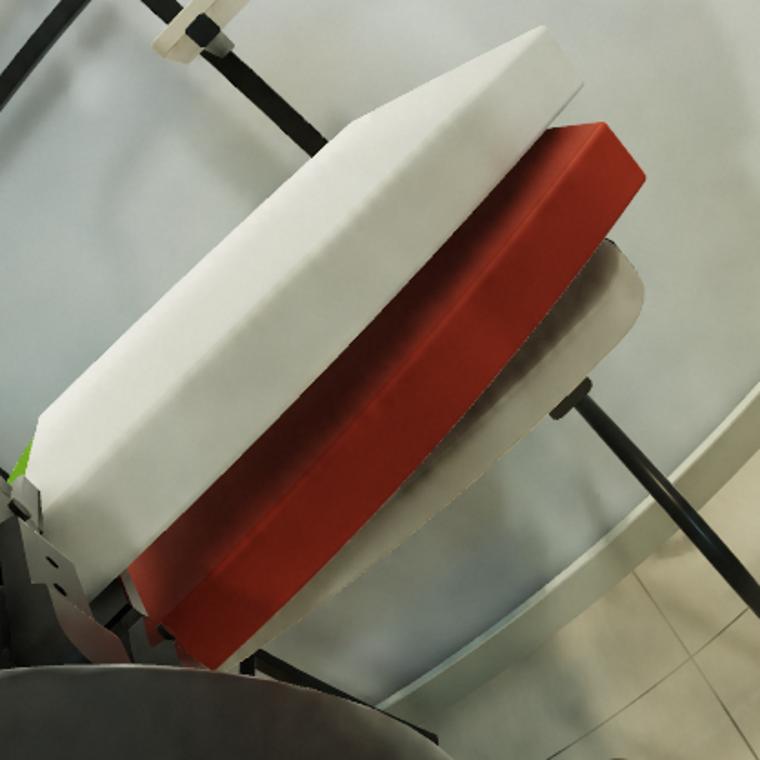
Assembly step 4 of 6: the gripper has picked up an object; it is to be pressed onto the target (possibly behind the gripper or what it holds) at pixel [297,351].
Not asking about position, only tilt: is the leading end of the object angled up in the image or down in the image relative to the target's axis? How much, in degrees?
Down, 6°

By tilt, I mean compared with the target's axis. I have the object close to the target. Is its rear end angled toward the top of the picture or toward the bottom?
Top

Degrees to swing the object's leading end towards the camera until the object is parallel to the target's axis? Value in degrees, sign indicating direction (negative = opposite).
0

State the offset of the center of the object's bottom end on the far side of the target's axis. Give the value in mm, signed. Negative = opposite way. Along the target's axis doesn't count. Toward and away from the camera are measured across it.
-0.3

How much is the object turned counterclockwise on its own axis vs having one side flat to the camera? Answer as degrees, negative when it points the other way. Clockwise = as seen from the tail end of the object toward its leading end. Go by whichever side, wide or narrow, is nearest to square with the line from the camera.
11

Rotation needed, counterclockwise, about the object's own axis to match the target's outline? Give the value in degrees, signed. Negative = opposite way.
-11

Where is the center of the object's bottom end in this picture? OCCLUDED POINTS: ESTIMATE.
(284, 305)

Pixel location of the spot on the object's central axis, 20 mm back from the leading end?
(245, 262)

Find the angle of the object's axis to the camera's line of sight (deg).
76°

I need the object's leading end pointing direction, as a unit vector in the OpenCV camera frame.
[0.64, 0.74, 0.21]

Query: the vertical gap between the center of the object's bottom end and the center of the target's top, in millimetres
14.3 mm

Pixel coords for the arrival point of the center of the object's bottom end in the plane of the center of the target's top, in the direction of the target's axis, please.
(314, 331)
